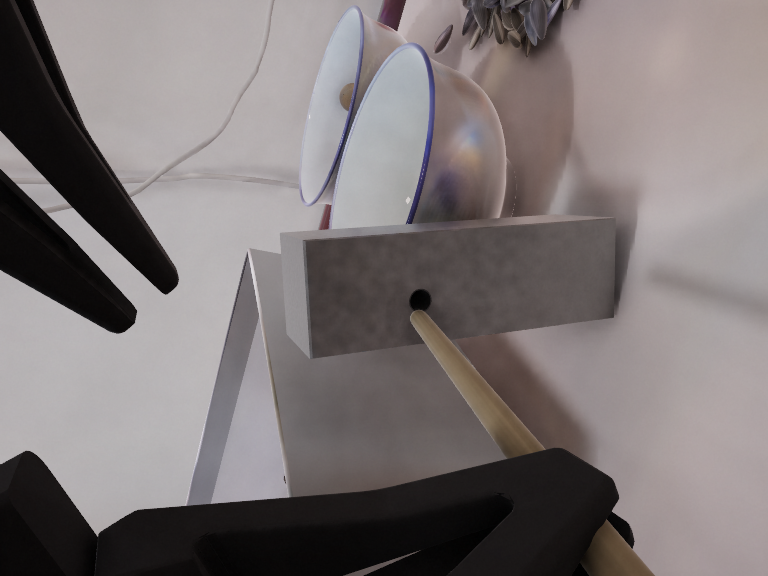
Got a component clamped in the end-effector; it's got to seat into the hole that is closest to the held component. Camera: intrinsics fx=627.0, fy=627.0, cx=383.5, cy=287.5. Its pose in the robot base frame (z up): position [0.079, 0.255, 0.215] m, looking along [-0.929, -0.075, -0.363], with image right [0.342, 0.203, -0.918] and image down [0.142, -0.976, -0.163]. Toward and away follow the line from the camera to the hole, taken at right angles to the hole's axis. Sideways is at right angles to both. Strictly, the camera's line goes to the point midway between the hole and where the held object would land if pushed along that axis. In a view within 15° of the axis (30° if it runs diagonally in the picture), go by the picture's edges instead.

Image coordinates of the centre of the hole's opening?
(420, 300)

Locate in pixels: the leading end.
(417, 316)

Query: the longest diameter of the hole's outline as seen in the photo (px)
22 px

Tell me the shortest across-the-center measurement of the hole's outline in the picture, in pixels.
20 px

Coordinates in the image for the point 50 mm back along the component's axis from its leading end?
(466, 378)

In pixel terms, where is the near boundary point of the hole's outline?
(411, 296)

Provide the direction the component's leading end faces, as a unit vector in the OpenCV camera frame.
[-0.19, -0.26, 0.95]

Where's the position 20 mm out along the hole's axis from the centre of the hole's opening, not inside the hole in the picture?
(445, 311)

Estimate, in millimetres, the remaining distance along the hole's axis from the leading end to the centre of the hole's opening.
11.6 mm

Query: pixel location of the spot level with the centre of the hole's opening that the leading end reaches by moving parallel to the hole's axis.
(404, 310)

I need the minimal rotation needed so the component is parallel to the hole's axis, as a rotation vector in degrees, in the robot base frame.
[0, 8, 8]

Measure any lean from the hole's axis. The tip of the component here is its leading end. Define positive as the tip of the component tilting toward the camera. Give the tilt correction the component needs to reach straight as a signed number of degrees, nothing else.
6

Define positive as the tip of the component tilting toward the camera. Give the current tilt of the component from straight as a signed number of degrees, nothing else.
-6

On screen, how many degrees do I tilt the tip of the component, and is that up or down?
10°, down

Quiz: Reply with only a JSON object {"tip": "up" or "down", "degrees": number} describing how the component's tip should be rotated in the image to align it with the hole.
{"tip": "down", "degrees": 10}

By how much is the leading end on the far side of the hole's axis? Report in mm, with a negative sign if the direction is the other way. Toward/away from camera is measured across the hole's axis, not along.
-4.1

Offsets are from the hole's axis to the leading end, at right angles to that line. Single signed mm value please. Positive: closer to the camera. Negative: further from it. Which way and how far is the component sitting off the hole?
4.1

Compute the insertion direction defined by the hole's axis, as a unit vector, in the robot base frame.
[-1.00, 0.00, 0.00]

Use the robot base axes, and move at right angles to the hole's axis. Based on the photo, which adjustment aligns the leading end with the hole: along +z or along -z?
-z

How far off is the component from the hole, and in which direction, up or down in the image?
5.2 mm down

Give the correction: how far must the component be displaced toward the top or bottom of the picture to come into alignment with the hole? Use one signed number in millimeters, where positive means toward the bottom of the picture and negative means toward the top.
-5.2 mm
